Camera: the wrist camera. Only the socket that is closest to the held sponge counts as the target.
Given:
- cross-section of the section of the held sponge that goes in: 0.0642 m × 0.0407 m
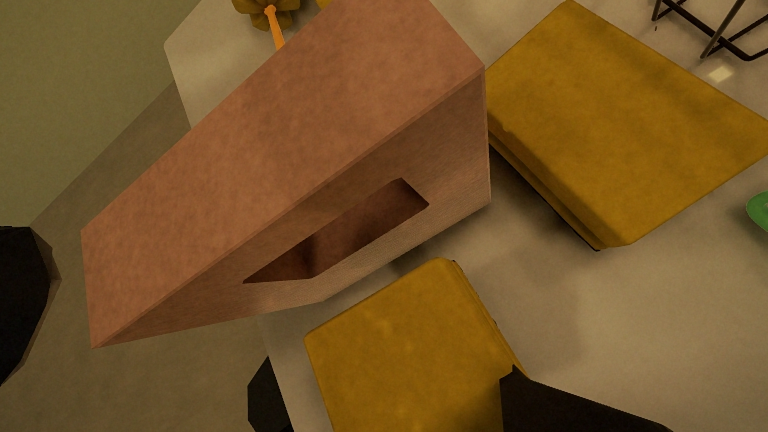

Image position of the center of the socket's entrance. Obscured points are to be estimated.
(345, 240)
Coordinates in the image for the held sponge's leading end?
(384, 294)
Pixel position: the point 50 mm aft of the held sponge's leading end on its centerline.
(446, 422)
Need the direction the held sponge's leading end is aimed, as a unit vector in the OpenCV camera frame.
[-0.44, -0.81, 0.38]
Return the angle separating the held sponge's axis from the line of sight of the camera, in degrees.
82°
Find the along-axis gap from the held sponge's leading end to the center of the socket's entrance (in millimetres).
22.1 mm
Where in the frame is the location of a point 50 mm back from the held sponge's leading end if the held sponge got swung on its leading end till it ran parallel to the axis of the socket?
(444, 419)
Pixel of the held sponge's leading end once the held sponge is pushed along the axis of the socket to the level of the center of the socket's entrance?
(363, 249)
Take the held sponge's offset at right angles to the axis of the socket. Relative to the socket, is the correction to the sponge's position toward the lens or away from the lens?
Toward the lens
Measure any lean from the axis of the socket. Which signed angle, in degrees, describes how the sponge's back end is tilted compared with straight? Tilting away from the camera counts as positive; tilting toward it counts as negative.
-3°
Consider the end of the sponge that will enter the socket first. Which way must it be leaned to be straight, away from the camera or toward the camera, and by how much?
Toward the camera, 3°
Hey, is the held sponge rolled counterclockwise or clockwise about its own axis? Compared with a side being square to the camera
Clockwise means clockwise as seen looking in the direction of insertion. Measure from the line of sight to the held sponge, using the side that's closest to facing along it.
counterclockwise
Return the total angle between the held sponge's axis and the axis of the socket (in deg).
3°
